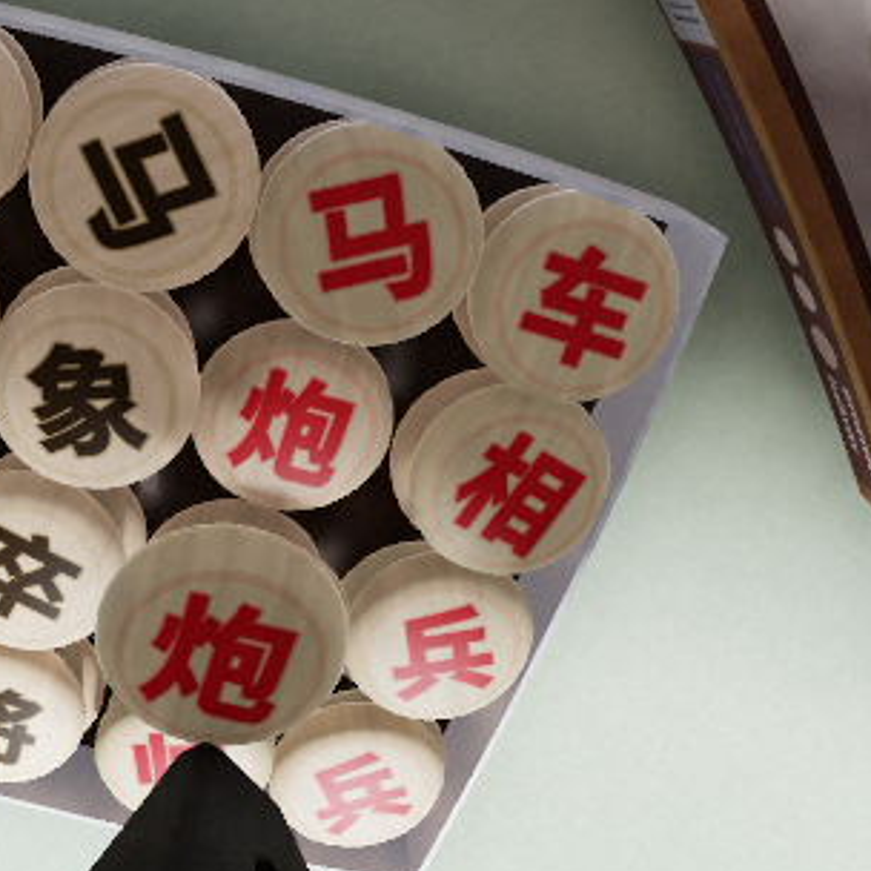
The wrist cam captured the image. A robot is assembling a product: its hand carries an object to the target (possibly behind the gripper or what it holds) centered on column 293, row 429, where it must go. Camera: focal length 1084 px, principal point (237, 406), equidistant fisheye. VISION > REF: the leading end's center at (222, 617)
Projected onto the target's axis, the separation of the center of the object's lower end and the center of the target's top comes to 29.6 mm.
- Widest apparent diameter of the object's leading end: 230 px
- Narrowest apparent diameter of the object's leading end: 189 px
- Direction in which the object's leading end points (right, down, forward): [0.02, -0.39, 0.92]
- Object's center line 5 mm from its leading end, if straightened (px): (221, 644)
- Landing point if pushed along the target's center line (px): (229, 492)
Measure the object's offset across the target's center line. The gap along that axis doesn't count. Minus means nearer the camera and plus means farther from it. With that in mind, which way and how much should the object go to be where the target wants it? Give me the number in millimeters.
-9.1 mm
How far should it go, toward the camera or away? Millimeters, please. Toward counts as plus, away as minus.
+9.1 mm
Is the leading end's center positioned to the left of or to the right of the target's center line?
Left
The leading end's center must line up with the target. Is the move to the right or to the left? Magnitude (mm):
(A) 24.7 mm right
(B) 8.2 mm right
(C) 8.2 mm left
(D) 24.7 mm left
B
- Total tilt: 0 degrees
